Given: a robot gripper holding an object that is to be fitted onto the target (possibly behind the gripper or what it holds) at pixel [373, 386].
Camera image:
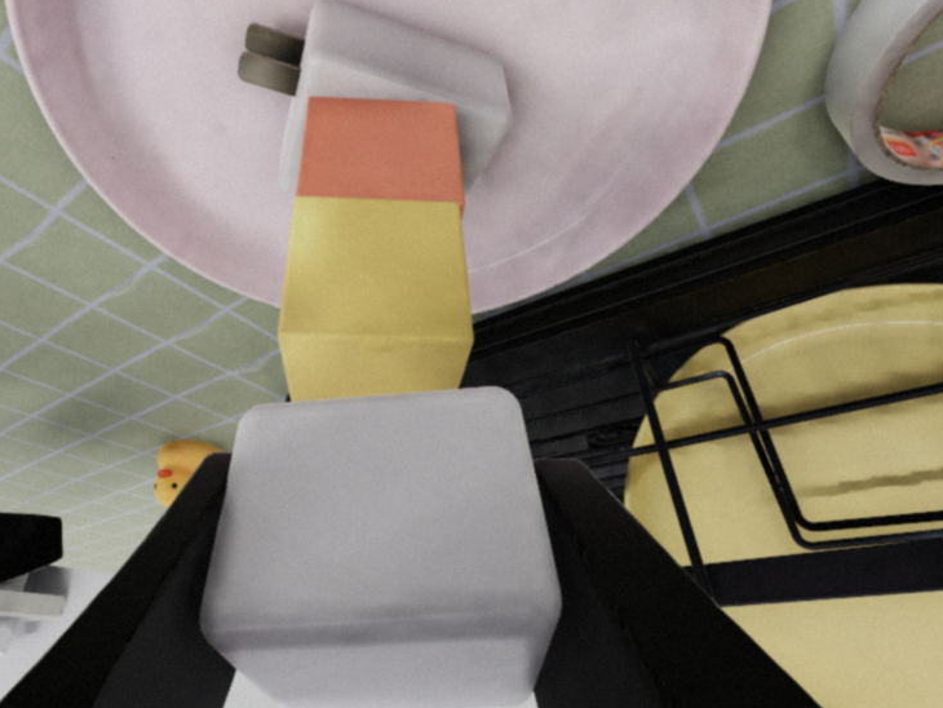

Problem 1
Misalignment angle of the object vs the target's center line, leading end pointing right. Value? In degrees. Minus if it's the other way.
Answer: -0.5

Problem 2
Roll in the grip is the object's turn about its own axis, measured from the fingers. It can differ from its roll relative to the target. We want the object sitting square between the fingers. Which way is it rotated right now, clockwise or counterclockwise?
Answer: Right now it's rotated counterclockwise, by 7.6°.

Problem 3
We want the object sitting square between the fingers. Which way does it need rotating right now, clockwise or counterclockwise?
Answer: It needs rotating clockwise, by 7.6°.

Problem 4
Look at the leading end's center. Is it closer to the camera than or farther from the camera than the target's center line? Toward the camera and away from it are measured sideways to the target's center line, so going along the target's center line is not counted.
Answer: closer

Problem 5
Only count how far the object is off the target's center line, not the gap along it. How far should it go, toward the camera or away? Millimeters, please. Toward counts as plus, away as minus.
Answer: -22 mm

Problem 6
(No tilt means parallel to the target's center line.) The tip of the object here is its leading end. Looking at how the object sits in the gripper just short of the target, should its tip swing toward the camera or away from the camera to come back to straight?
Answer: Its tip should swing 10.7° toward the camera.

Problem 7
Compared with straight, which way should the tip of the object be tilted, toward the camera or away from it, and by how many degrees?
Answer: Toward the camera, 10.7°

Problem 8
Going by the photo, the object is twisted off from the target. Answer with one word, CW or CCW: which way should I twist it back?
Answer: CW

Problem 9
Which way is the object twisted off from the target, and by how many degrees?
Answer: Counterclockwise, 8.5°

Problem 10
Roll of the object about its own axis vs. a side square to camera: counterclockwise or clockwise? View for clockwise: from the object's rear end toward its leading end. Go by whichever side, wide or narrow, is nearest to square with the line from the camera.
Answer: counterclockwise

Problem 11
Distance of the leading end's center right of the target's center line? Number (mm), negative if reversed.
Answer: 3

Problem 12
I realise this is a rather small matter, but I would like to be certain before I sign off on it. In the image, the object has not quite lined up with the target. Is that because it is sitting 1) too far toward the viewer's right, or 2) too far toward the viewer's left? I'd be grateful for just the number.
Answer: 1
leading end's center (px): (389, 461)
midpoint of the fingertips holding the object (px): (388, 515)
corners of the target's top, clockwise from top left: (275, 336), (475, 341), (448, 424), (293, 421)
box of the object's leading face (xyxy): [240, 375, 513, 522]
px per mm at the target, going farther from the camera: 2.4
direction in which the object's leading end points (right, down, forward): [-0.02, -0.72, 0.69]
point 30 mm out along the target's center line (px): (371, 546)
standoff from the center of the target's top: 24 mm
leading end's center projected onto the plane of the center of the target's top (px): (389, 321)
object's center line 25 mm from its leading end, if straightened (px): (390, 670)
